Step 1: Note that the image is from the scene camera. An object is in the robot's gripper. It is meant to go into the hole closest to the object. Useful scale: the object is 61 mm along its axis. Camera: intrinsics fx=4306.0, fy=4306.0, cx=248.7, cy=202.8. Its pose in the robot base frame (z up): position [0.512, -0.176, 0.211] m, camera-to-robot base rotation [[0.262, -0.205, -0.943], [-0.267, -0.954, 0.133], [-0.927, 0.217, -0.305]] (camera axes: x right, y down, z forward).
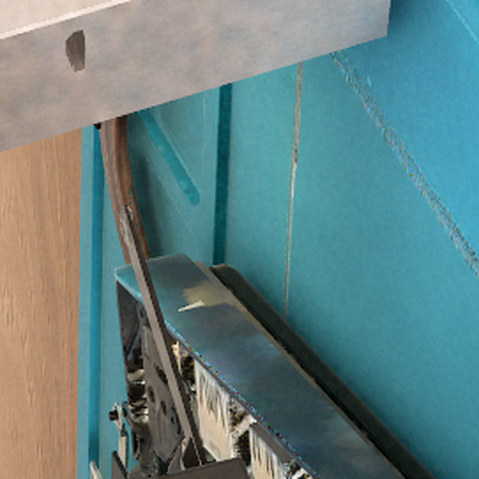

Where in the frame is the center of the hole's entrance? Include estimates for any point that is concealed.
[75, 51]
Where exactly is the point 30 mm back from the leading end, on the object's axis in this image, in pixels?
[187, 431]
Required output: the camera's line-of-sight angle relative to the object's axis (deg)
69°
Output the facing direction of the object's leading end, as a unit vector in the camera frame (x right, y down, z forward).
[-0.27, -0.89, 0.36]
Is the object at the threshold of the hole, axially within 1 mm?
no
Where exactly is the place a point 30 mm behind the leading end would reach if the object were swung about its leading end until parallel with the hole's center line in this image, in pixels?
[194, 434]
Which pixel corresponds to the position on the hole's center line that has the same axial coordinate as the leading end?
[132, 224]
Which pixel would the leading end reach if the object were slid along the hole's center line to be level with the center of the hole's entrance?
[69, 49]
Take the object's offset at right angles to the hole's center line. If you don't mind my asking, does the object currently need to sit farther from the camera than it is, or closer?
farther
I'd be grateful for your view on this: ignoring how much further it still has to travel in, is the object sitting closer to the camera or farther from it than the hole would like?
closer
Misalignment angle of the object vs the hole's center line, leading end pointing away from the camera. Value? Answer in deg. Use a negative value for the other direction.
+5
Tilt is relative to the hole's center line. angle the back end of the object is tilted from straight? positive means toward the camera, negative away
+5°
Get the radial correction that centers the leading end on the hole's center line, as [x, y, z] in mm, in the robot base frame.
[-1.5, -0.2, -1.2]
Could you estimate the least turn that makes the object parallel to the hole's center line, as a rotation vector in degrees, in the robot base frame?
[3, 0, -4]
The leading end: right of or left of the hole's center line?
left
